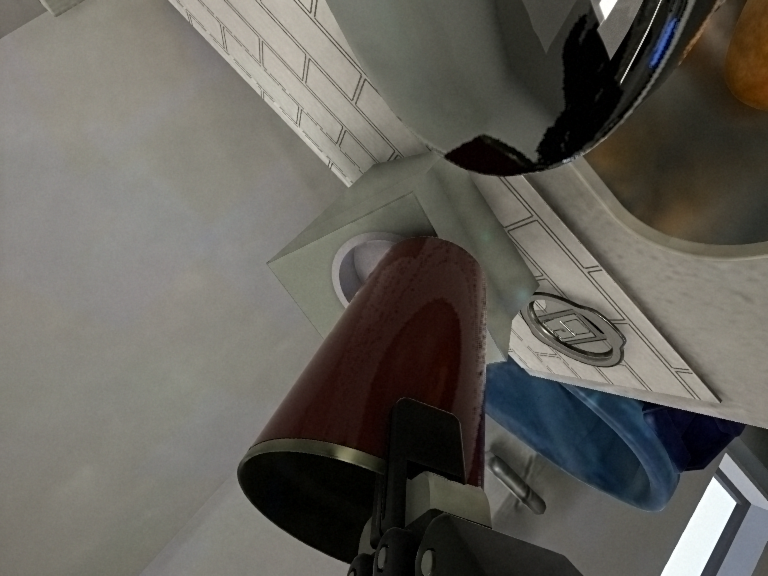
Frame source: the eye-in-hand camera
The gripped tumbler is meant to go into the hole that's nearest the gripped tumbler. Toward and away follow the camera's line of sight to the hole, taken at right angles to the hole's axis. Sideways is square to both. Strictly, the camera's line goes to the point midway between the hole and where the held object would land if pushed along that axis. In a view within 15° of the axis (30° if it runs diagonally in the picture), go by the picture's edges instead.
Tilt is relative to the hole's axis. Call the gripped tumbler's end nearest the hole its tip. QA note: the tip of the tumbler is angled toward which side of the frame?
Left
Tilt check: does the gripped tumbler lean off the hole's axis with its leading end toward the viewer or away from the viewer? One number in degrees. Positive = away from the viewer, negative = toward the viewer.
-1
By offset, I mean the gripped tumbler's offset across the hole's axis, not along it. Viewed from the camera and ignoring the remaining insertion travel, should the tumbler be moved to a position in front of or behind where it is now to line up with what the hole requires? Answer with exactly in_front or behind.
behind
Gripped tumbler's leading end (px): [430, 283]
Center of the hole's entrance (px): [388, 288]
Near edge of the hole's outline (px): [407, 247]
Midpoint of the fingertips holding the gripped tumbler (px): [420, 416]
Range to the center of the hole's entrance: 26.2 cm
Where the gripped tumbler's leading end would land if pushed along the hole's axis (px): [433, 277]
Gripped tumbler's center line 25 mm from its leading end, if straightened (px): [419, 307]
